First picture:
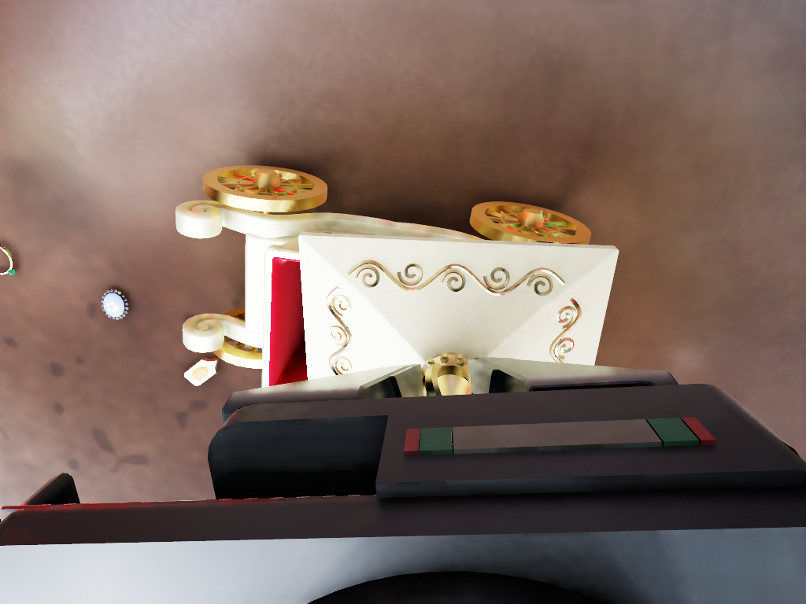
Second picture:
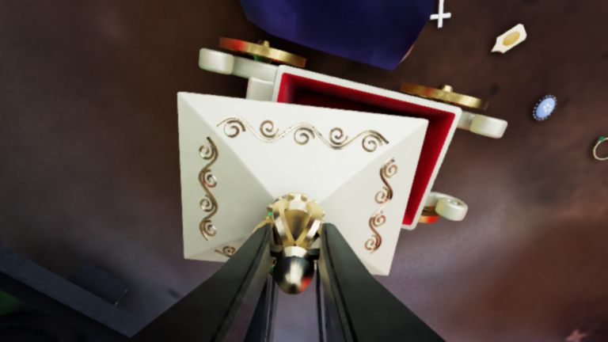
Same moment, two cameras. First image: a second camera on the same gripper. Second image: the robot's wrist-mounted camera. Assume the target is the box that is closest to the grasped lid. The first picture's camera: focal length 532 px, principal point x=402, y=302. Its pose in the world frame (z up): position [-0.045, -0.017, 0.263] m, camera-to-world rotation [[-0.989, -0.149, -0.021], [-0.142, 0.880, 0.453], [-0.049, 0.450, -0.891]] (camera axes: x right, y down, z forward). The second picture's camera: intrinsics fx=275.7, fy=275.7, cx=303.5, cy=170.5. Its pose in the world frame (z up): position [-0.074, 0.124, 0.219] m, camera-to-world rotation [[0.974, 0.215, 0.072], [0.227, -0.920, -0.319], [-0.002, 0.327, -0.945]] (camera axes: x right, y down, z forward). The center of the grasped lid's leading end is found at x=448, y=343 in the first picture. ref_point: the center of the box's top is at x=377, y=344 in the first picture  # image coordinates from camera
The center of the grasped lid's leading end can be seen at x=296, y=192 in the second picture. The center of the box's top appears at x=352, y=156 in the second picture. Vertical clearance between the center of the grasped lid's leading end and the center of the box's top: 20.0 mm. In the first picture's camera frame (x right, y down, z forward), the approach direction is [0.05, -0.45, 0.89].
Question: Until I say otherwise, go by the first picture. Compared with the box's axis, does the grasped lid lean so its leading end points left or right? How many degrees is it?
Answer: 1° right
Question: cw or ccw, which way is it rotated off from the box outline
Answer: ccw
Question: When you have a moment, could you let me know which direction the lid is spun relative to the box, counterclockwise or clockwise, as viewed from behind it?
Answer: Counterclockwise
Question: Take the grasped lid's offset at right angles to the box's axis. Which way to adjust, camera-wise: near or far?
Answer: Far.
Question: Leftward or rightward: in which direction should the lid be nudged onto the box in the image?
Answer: Leftward
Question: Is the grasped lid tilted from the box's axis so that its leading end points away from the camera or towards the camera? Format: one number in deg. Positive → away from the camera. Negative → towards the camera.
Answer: 1
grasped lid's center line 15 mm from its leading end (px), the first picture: x=449, y=367
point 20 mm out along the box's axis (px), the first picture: x=372, y=374
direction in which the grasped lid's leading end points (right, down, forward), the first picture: [0.06, -0.44, 0.90]
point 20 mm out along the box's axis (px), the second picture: x=360, y=168
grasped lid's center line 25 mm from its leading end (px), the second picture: x=295, y=221
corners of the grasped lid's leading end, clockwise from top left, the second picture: x=180, y=91, x=425, y=118, x=386, y=271, x=186, y=254
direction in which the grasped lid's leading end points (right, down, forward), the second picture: [-0.01, -0.34, 0.94]
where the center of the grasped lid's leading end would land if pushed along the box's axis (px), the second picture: x=297, y=176
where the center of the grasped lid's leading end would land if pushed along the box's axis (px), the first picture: x=447, y=316
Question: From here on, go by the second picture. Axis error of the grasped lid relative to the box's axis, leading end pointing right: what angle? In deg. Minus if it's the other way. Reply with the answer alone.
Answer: -1
